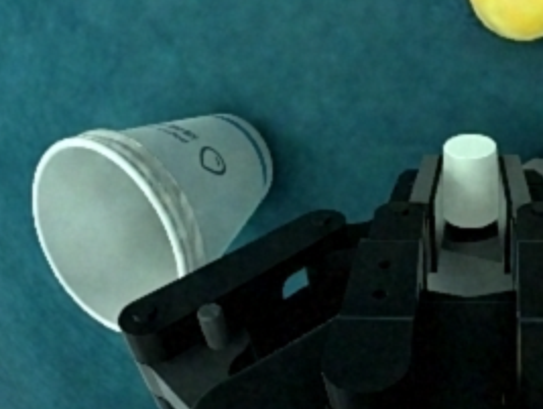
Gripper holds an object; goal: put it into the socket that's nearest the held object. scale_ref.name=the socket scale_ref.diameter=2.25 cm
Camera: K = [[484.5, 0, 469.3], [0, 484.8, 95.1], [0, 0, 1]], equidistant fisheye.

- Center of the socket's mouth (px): (474, 227)
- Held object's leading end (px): (471, 210)
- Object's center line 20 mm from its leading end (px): (470, 158)
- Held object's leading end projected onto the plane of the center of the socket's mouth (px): (473, 227)

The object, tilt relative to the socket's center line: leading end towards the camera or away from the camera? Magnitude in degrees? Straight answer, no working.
Away, 14°

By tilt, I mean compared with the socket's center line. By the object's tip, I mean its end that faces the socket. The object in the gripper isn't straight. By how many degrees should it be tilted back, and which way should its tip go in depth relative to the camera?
14°, tip toward the camera

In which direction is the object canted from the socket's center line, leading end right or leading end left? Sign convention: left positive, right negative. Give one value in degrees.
6

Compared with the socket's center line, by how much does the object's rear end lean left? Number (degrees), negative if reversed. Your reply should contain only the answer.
-6
